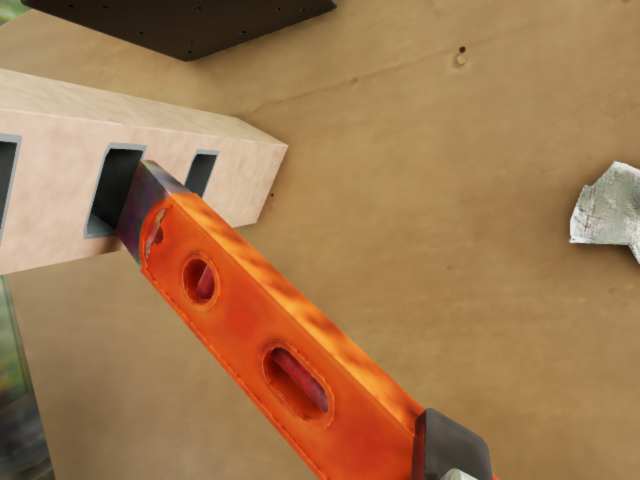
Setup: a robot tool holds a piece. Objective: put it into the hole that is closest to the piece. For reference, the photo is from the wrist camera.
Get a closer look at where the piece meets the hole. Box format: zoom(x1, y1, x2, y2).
zoom(10, 90, 400, 480)
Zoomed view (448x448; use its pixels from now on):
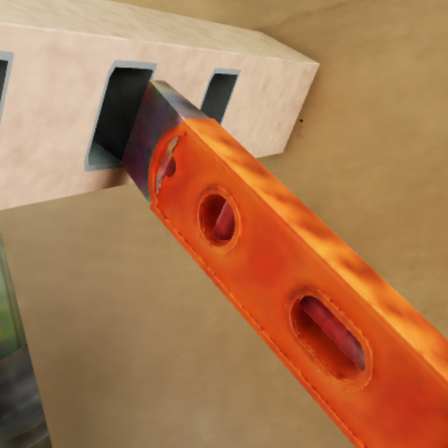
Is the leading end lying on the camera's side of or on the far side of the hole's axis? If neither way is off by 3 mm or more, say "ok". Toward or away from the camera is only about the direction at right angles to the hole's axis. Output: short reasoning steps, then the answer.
Leading end at x=141, y=121, hole at x=119, y=117
Gap along the axis ≈ 4.8 mm
Pushed straight in, it lands at x=132, y=115
Its miss has a component of 9.1 px away from the camera
Scale that way ≈ 1.73 px/mm
Offset = 9.1 / 1.73 = 5.3 mm
Answer: far side
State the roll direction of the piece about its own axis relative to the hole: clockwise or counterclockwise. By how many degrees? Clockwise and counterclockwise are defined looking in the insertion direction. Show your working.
Across its leading end, its midline runs from x=126, y=160 to x=156, y=79
Matched to the hole, that would run from x=125, y=160 to x=157, y=79
So it's rolled about 2° counterclockwise
Answer: counterclockwise, 2 deg
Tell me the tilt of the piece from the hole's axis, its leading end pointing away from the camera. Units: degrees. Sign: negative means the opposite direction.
5
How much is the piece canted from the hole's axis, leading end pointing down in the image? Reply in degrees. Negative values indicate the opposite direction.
-9
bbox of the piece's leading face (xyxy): [124, 78, 165, 159]
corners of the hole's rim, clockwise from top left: x=112, y=66, x=153, y=69, x=125, y=161, x=84, y=167
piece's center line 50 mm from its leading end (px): x=213, y=195
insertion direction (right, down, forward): [-0.82, -0.50, 0.27]
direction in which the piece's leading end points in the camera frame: [-0.71, -0.60, 0.37]
